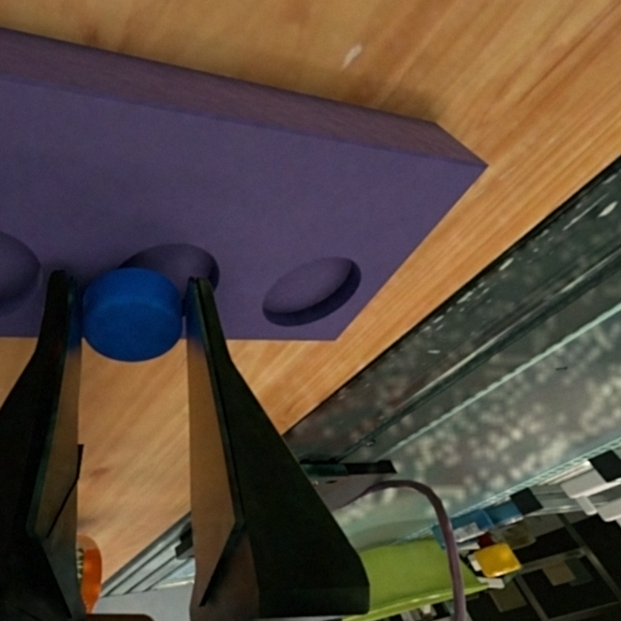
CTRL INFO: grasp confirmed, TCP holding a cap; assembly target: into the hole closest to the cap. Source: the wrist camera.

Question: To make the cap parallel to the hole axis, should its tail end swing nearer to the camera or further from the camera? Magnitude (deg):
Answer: further, 6 degrees
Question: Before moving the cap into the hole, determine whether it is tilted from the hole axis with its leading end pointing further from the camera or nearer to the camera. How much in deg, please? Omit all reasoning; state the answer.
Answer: further, 6 degrees
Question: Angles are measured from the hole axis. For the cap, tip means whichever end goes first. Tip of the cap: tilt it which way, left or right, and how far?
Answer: 9° to the left
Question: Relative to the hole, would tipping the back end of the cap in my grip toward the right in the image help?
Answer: Yes
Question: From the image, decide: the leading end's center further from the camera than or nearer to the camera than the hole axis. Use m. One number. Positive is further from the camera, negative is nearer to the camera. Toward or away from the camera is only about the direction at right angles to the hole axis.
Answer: 0.000
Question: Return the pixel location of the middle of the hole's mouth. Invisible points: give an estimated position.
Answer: (164, 286)
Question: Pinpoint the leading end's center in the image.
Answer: (132, 304)
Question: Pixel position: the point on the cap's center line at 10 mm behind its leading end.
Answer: (132, 328)
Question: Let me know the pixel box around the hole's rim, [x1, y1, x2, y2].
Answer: [107, 243, 219, 323]
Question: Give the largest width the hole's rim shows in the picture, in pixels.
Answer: 115 px
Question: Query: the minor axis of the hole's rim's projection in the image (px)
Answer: 76 px
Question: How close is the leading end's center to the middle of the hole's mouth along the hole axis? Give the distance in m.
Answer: 0.003 m
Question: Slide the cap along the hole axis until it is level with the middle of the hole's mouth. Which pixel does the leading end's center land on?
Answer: (130, 296)
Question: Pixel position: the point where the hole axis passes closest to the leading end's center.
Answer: (166, 294)
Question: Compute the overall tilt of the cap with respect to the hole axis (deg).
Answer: 10 degrees
